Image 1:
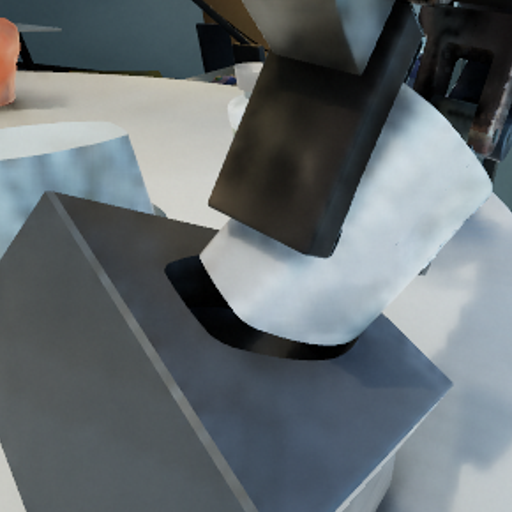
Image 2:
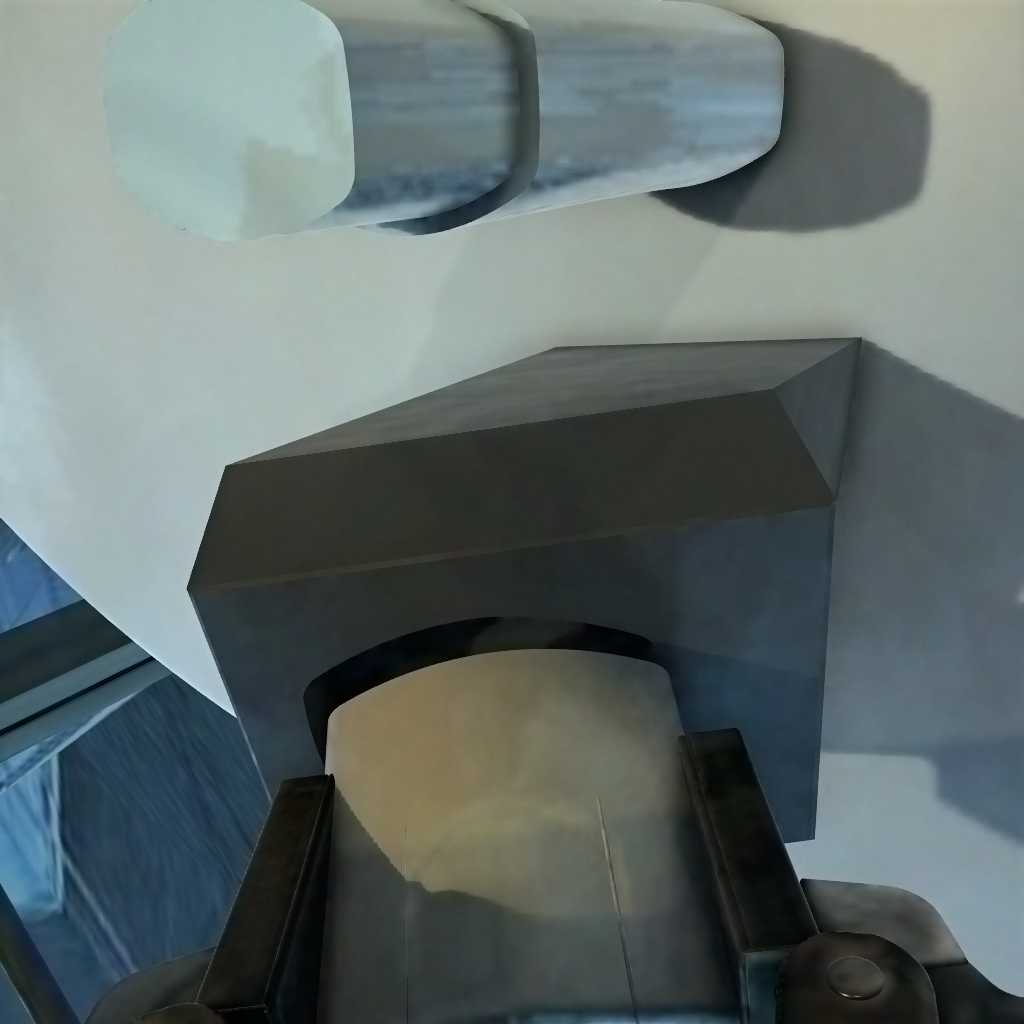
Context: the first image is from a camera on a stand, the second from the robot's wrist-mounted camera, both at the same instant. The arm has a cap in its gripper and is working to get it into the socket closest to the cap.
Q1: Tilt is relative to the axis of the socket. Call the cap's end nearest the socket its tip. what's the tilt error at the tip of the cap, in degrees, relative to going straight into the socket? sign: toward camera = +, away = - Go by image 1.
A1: -2°
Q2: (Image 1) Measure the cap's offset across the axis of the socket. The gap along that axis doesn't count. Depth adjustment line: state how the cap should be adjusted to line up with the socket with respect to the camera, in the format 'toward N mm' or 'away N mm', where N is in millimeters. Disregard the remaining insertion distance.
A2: toward 1.7 mm
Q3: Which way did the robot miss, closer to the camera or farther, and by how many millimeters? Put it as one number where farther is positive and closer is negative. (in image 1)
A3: +1.7 mm
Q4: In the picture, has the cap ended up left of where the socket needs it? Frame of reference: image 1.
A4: No
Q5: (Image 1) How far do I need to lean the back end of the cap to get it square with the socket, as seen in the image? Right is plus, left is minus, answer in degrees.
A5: -4°
